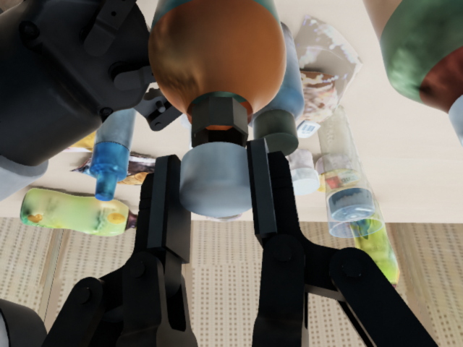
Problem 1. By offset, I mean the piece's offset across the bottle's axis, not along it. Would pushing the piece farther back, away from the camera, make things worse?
Yes
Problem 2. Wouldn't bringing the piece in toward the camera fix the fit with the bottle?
Yes
